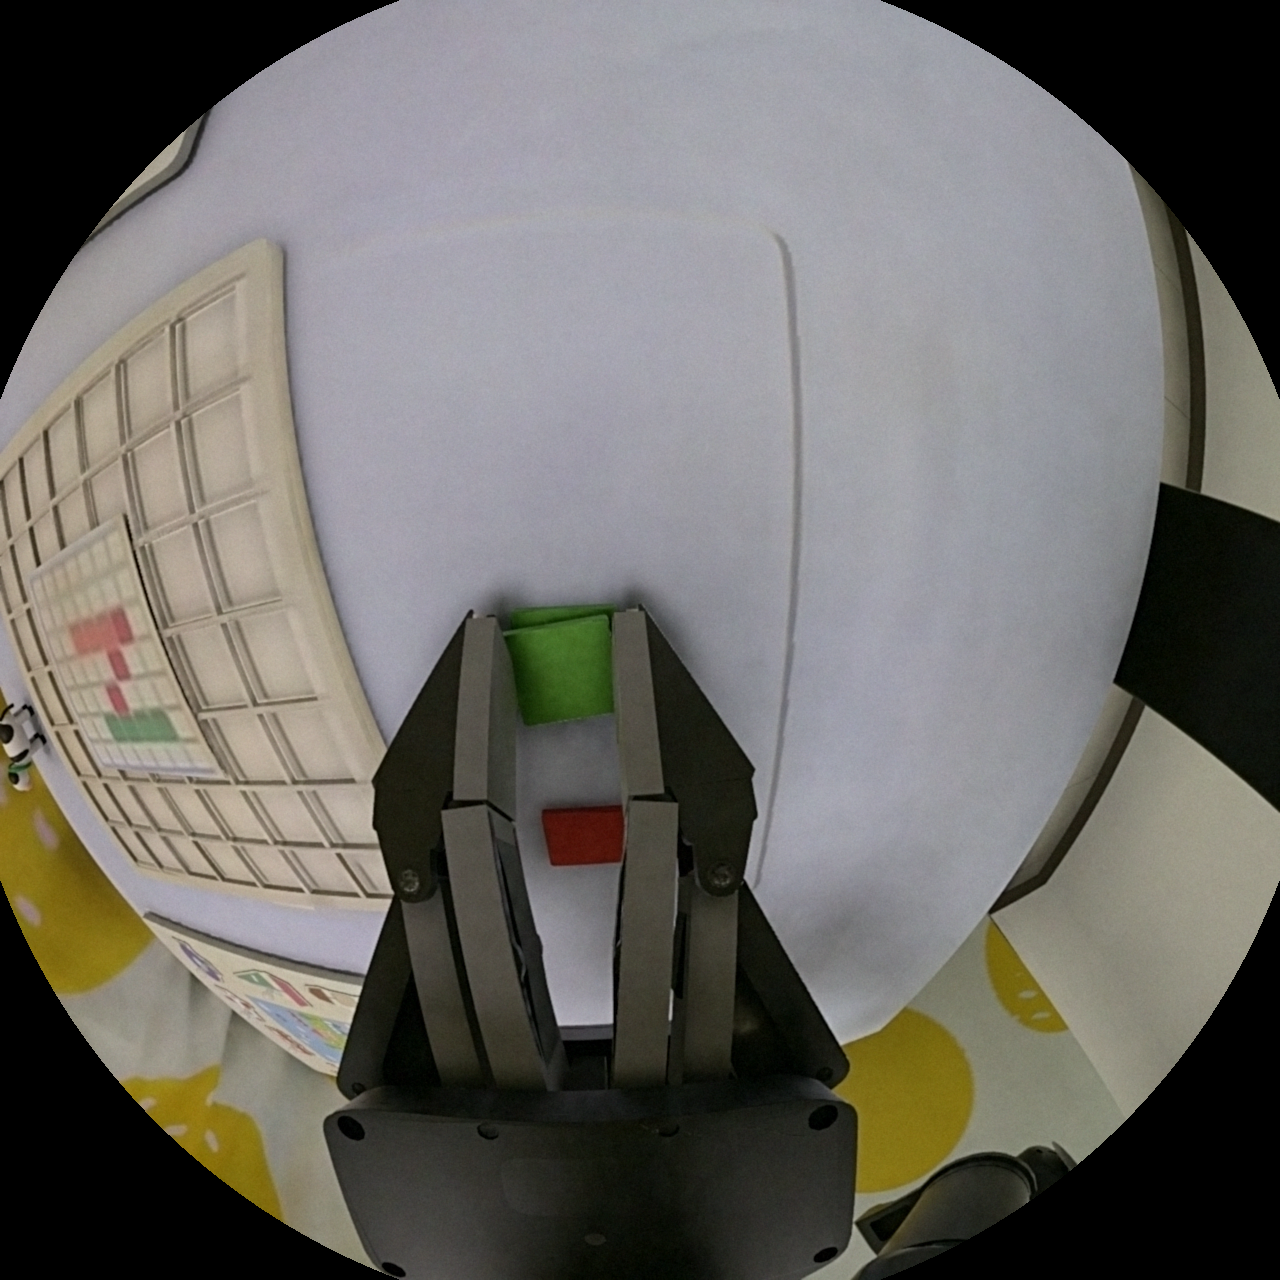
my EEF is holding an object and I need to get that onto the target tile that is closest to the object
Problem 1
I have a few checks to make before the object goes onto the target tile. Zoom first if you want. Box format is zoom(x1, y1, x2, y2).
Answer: zoom(480, 570, 710, 800)
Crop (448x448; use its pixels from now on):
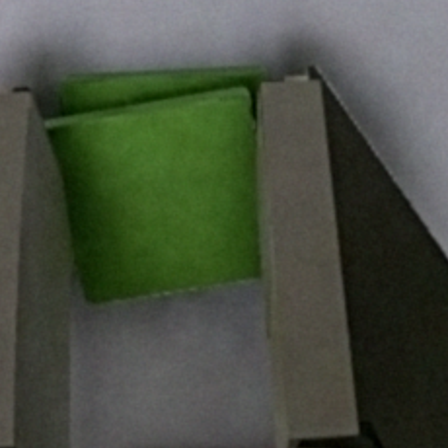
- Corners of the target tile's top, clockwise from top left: [56, 81], [268, 71], [272, 254], [78, 264]
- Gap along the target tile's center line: 2.6 mm
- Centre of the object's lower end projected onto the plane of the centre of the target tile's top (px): [163, 186]
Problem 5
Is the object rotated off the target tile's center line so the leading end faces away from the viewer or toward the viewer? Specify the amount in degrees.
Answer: Toward, 2 deg
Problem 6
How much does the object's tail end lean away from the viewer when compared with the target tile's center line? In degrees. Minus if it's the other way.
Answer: 2
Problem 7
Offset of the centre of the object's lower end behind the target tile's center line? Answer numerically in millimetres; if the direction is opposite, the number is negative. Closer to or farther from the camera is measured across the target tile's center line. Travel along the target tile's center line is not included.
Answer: 2.0
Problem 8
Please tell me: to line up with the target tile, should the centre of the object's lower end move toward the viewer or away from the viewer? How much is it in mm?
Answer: Toward, 2.0 mm
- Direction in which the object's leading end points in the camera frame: [-0.11, -0.43, 0.90]
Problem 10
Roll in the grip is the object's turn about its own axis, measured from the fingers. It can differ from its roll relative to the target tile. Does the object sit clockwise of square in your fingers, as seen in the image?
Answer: No
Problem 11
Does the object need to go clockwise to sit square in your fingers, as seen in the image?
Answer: Yes
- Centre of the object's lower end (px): [163, 195]
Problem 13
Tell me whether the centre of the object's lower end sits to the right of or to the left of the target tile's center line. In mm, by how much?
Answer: Left, 0.5 mm
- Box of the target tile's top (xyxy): [56, 71, 272, 264]
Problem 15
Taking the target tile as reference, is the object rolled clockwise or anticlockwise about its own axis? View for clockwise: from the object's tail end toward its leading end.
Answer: Anticlockwise
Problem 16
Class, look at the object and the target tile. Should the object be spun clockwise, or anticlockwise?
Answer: clockwise
